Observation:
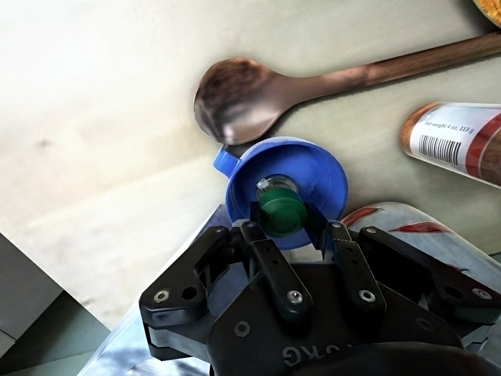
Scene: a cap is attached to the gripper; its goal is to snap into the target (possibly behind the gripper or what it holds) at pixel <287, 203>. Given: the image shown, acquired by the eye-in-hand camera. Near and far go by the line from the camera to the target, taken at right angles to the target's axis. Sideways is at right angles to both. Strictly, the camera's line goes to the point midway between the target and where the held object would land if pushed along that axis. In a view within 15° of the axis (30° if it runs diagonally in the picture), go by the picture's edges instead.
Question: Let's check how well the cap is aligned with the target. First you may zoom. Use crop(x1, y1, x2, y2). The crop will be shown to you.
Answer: crop(150, 80, 380, 310)
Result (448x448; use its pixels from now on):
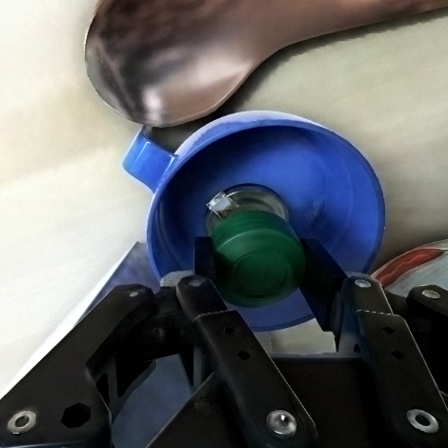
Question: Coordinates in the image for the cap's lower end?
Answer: (251, 249)
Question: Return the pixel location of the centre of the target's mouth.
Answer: (266, 239)
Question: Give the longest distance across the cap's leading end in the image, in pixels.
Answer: 91 px
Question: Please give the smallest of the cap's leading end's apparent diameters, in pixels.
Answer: 73 px
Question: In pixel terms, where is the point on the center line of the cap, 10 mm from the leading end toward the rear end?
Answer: (255, 262)
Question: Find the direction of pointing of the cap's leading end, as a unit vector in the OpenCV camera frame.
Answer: [-0.03, -0.49, 0.87]
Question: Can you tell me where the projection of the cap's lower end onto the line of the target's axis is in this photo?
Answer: (267, 242)
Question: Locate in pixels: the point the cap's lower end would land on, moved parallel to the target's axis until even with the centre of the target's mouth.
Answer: (250, 246)
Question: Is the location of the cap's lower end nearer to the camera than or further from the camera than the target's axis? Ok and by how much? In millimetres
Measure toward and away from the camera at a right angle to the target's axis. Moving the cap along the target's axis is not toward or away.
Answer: Further, 0.1 mm
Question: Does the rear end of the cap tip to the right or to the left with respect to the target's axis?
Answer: Left
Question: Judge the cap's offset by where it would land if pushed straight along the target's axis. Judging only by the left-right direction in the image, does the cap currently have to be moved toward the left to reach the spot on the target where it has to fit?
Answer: No
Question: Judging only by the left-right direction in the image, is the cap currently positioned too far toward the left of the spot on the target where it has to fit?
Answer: Yes
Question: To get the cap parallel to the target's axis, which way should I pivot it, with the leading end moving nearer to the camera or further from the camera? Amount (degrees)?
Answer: Further, 4°
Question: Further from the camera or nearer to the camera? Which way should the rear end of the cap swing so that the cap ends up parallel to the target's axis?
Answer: Nearer
